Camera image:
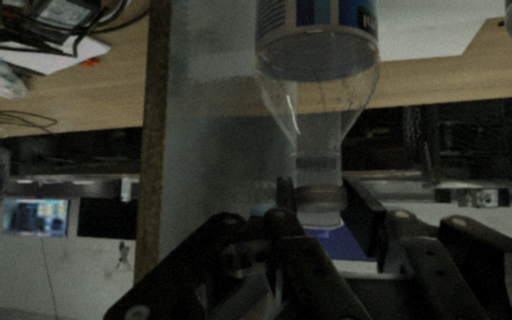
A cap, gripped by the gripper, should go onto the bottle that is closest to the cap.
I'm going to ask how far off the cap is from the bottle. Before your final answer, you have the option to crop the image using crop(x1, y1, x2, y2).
crop(260, 150, 360, 250)
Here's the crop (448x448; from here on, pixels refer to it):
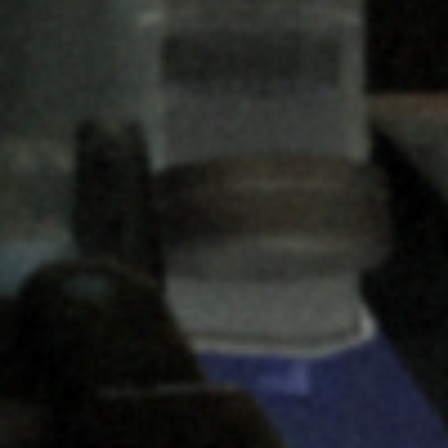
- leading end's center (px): (262, 179)
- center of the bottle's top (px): (247, 90)
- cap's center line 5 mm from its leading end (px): (265, 225)
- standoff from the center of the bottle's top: 10.8 mm
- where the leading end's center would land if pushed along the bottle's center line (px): (261, 81)
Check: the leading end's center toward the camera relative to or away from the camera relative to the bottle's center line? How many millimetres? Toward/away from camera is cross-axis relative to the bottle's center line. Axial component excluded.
Unclear from this view: somewhere between 23.0 mm toward and 0.0 mm. A closer look or another angle would help.
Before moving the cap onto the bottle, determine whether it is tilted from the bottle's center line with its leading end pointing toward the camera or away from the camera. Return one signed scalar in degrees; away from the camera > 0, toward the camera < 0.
+9
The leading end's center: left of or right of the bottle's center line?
right
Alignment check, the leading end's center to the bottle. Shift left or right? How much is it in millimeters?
left, 1.6 mm
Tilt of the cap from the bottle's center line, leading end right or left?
left
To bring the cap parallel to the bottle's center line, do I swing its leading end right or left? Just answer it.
right
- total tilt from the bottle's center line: 10 degrees
